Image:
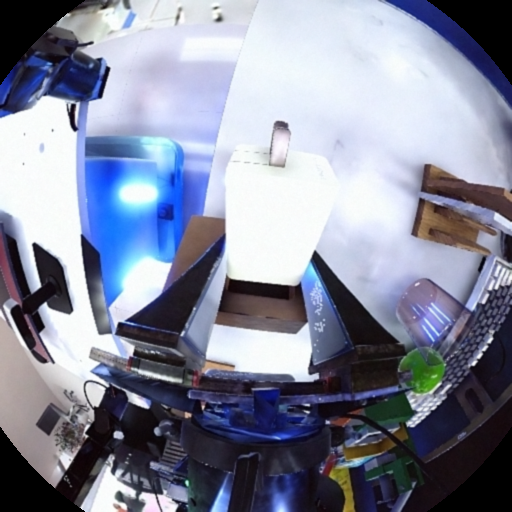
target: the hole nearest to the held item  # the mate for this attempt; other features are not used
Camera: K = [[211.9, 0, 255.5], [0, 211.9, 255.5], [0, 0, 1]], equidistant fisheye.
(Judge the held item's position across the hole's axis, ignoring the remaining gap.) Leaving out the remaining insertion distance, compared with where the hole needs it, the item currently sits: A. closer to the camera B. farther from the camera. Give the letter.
B
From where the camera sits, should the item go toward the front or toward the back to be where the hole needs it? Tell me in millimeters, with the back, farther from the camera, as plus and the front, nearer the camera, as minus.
-2 mm
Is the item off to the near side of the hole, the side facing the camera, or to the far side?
far
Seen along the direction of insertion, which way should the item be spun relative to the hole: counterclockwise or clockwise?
It should be spun clockwise.
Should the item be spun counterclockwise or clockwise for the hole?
Clockwise
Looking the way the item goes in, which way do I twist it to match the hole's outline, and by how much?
Clockwise, 2°
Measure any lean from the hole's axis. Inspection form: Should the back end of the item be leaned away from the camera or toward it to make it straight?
The back end should be leaned 5° toward the camera.
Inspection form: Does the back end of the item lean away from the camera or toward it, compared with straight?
The back end leans 5° away from the camera.
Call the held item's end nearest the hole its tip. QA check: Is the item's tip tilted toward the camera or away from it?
The tip is tilted 5° toward the camera.
